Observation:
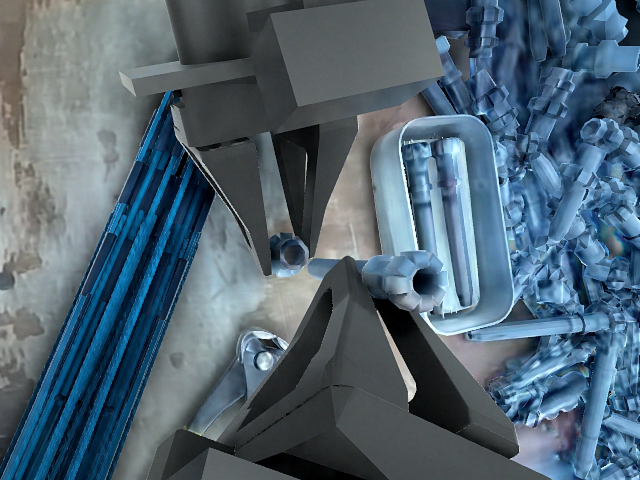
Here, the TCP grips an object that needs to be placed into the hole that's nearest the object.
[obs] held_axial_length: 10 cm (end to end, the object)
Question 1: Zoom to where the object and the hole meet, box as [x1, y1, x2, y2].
[250, 230, 350, 330]
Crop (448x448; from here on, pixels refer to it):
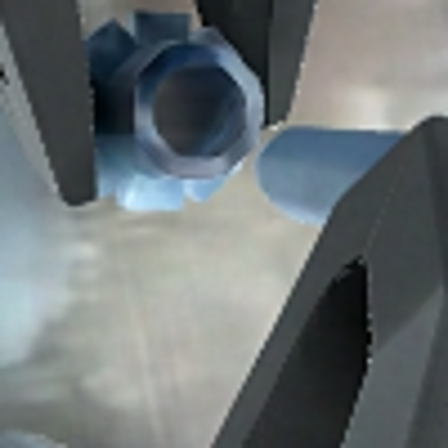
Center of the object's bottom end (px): [282, 168]
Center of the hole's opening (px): [199, 110]
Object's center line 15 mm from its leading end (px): [329, 174]
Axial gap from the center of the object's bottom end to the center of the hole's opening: 1 mm
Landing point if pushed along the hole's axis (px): [278, 168]

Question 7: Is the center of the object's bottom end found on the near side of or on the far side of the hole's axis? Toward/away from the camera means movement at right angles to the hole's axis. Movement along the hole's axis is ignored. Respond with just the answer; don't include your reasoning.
Far side

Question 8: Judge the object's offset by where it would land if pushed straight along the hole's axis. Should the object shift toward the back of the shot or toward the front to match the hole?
Toward the front
